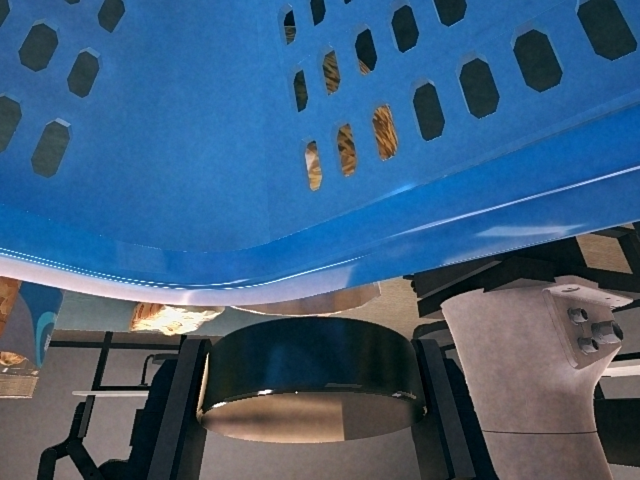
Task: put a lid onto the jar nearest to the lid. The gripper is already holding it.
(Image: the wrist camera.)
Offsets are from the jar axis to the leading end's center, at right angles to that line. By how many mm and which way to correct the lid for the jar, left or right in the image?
5 mm left
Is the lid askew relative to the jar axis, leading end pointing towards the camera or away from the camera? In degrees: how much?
14 degrees away
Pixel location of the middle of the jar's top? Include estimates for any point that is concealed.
(298, 296)
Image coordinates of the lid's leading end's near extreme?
(314, 314)
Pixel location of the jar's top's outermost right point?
(379, 296)
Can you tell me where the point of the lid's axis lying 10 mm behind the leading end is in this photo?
(312, 395)
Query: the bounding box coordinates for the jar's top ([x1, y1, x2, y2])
[213, 266, 381, 315]
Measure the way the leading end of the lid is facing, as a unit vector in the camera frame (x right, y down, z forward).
[-0.03, -0.77, 0.64]
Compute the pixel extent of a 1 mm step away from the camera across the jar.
0.8
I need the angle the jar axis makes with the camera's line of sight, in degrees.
73
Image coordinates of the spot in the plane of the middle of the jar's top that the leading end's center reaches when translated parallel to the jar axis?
(311, 295)
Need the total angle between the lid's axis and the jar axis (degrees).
14
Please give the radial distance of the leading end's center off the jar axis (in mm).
5
